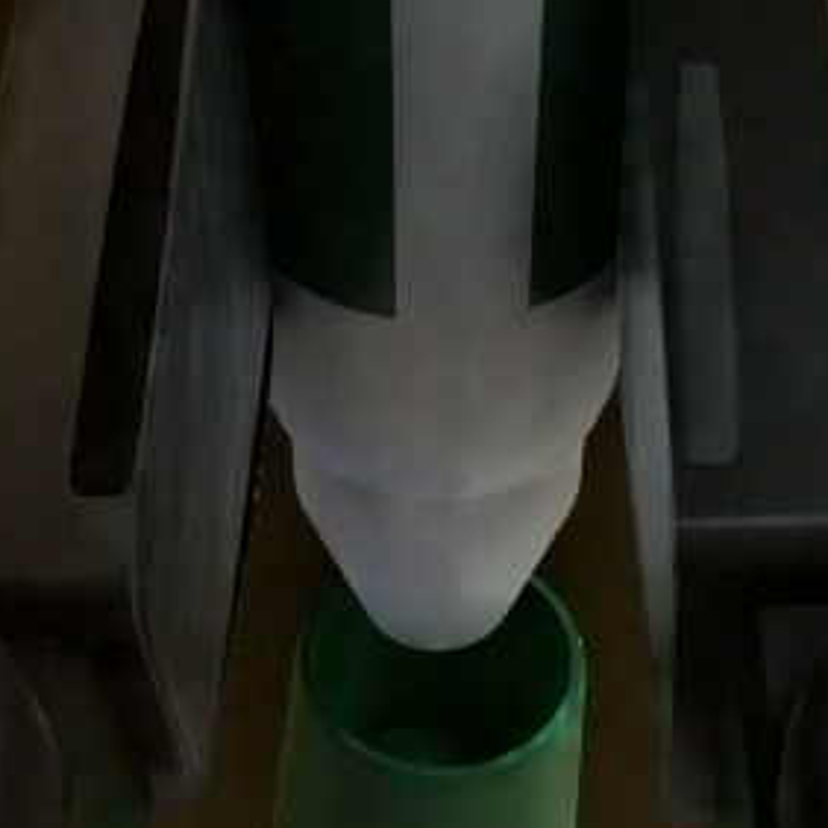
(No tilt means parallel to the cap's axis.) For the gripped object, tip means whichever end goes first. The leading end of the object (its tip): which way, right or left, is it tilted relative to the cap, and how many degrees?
Right, 3°
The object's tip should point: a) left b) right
a
